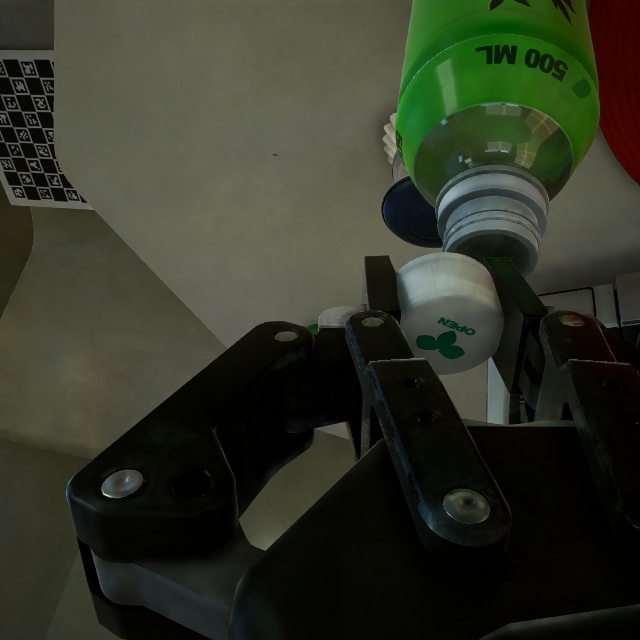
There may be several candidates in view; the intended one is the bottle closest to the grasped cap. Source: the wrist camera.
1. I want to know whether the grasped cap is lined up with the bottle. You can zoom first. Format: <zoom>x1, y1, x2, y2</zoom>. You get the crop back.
<zoom>340, 140, 630, 430</zoom>
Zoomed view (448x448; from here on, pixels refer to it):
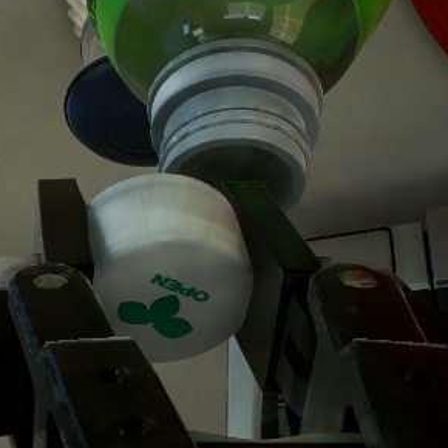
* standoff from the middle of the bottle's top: 12.7 mm
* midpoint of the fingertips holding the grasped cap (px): x=144, y=230
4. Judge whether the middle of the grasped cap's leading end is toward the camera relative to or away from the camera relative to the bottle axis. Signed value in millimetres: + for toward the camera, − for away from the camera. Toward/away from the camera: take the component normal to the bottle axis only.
-0.1
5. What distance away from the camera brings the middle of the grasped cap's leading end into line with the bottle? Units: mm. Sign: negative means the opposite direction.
-0.1
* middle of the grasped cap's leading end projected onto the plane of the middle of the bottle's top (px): x=155, y=184
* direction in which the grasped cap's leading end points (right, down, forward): [0.01, -0.67, 0.74]
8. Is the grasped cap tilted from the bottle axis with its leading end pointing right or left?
left
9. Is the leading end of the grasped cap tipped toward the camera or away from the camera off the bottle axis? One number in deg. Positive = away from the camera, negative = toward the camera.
+13
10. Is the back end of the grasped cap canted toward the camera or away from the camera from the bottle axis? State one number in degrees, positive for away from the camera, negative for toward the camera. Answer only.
-13
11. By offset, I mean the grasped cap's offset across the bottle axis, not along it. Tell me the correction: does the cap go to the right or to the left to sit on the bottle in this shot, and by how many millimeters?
To the right, 13.7 millimeters
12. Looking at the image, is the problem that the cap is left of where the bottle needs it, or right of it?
It's left of it.
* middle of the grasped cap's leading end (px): x=151, y=238
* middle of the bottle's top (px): x=232, y=185
